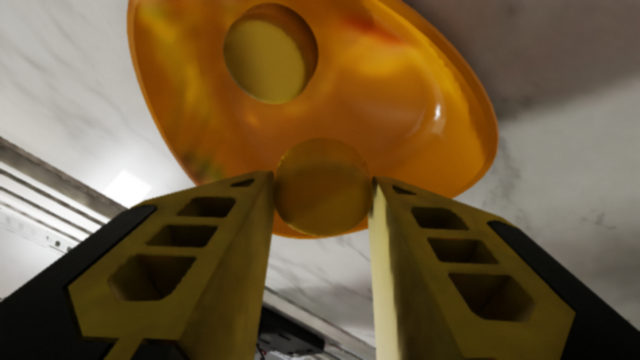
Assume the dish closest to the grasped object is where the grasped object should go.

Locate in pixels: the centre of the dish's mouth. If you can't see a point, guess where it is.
(298, 143)

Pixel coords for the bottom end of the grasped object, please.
(323, 179)

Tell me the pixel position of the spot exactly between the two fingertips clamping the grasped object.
(323, 179)

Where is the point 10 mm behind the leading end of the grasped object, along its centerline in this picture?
(322, 198)

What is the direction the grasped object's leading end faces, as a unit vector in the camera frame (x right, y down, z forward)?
[0.03, -0.57, 0.82]

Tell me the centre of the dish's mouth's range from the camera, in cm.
10.0 cm

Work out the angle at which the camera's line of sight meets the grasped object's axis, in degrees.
35 degrees

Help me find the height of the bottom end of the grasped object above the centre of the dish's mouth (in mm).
6.0 mm

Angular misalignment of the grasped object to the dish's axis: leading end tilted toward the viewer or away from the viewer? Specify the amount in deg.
away, 13 degrees

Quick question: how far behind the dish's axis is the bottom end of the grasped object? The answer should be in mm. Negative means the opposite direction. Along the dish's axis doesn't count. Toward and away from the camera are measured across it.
5.6

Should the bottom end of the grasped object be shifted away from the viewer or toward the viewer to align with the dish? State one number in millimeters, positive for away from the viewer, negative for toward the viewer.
-5.6

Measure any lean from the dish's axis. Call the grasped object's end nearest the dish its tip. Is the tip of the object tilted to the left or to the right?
The tip is tilted to the left.

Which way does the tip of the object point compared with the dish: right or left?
Left
